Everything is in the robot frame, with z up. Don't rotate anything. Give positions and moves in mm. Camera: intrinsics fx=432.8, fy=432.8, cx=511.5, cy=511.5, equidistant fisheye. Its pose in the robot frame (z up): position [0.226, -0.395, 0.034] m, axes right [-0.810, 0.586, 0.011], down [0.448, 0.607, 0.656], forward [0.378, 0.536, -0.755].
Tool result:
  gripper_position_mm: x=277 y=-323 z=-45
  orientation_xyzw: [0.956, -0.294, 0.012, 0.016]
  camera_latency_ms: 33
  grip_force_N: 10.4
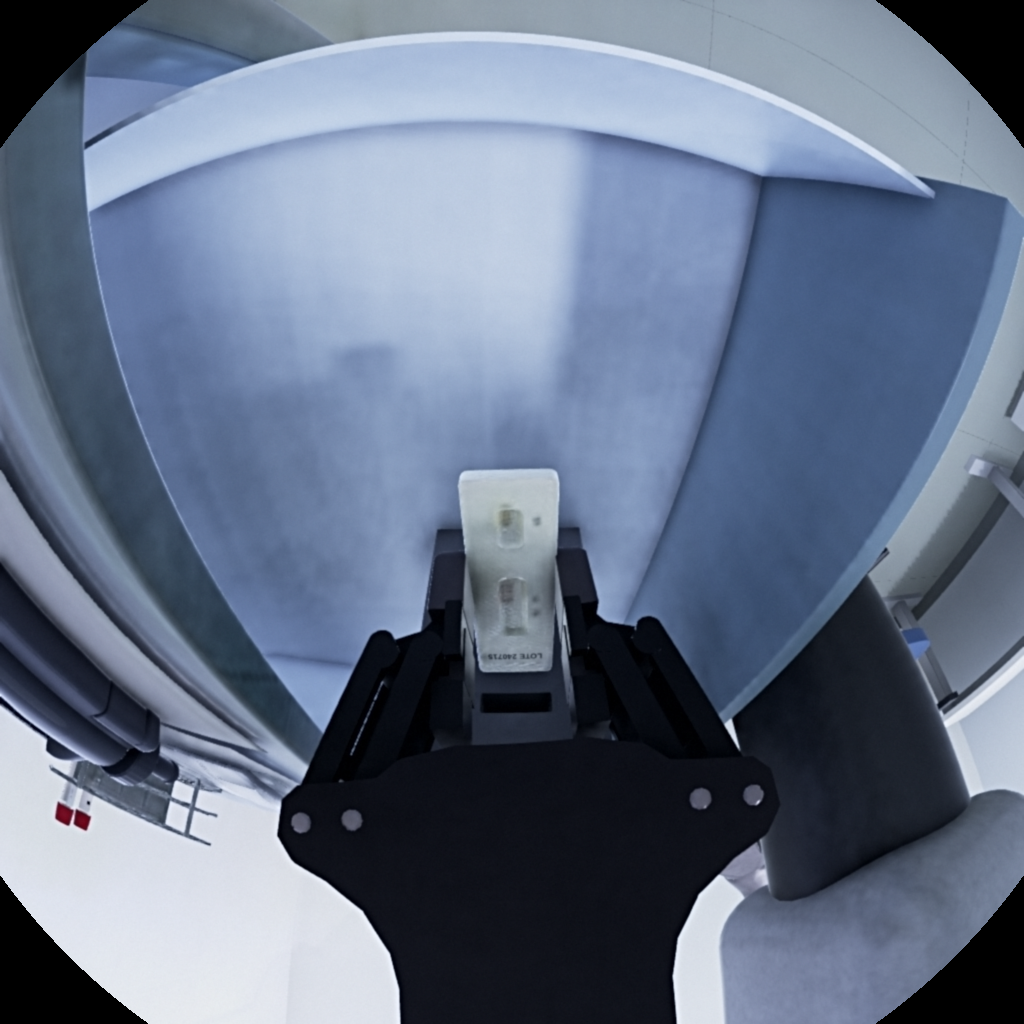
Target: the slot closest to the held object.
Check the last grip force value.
10.4 N
